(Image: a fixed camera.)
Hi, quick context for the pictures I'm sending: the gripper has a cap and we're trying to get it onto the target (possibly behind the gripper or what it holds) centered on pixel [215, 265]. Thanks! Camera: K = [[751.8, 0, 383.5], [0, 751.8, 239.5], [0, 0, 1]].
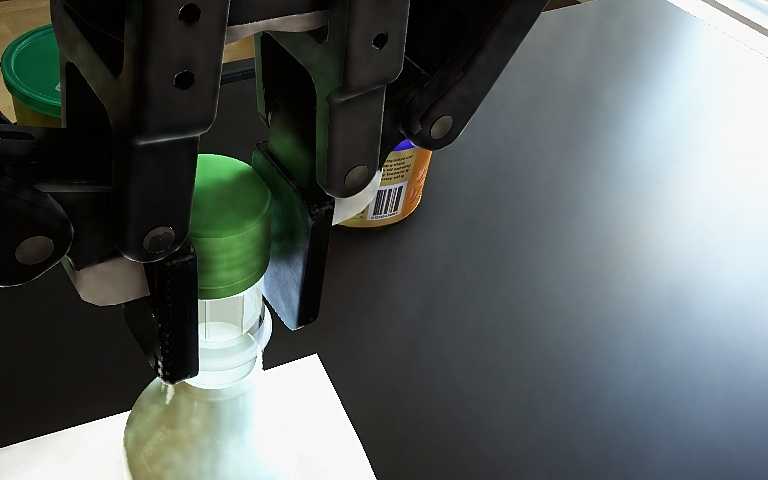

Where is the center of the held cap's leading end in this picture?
(207, 253)

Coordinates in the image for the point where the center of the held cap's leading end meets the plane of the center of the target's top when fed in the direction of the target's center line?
(207, 271)

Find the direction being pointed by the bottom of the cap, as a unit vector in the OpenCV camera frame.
[-0.17, 0.71, 0.68]

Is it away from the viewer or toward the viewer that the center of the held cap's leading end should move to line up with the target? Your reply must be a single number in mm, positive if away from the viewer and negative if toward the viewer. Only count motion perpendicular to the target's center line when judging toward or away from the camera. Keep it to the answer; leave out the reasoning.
1.6

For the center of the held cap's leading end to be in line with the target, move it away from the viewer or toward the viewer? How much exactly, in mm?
1.6 mm away

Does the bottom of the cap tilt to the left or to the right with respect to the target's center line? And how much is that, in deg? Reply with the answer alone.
1 degree left

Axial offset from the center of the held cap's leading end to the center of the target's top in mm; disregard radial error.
5.2 mm
